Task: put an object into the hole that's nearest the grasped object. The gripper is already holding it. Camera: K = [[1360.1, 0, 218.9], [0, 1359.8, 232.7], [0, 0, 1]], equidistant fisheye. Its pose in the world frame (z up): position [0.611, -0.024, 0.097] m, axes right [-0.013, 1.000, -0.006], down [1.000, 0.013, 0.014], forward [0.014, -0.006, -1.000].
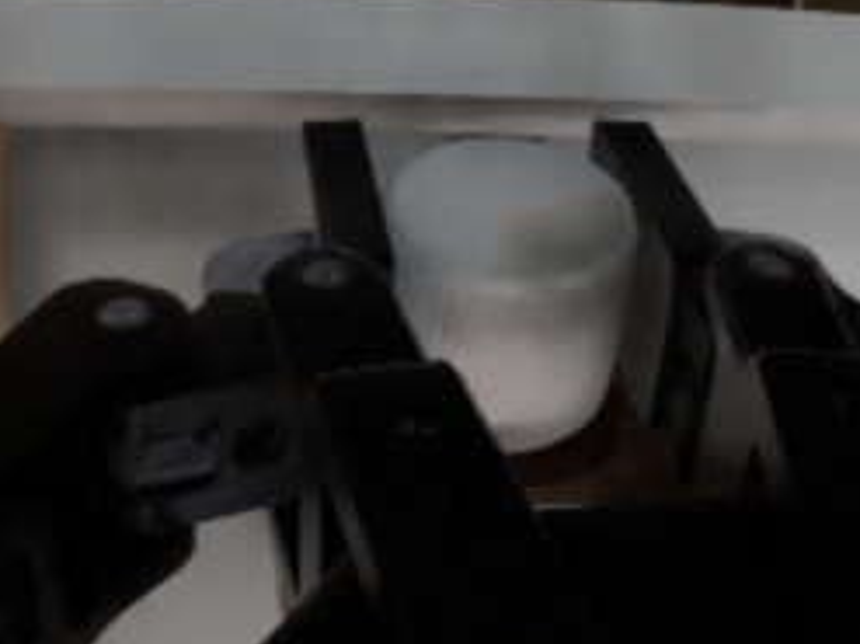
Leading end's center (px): [483, 363]
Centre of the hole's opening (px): [501, 404]
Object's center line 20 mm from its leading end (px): [499, 228]
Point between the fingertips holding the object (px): [470, 195]
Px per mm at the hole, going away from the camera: 4.6
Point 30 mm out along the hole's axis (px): [530, 177]
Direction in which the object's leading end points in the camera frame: [0.02, 0.82, 0.58]
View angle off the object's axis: 50°
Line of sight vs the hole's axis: 57°
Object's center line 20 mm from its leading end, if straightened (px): [501, 215]
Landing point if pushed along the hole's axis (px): [480, 387]
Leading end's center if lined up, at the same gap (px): [505, 380]

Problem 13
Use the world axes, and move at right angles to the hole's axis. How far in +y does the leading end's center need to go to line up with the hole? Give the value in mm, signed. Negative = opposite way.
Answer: +2.0

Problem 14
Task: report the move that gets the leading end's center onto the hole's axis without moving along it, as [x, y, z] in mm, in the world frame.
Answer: [1.6, 2.0, 3.2]

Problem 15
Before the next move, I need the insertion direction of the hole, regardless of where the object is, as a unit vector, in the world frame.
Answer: [0.90, 0.00, -0.44]

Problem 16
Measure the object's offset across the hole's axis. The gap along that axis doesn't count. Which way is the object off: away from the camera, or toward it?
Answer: away

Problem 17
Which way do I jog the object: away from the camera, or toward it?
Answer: toward

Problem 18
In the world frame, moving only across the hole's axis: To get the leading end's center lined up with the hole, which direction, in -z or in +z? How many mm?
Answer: +z, 3.2 mm

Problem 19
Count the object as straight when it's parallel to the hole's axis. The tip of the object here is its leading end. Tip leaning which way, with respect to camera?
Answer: Away from the camera.

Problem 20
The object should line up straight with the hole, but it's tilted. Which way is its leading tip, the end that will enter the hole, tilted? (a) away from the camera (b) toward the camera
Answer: a

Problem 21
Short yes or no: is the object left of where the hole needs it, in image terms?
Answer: Yes

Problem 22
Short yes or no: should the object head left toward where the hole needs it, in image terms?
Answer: No
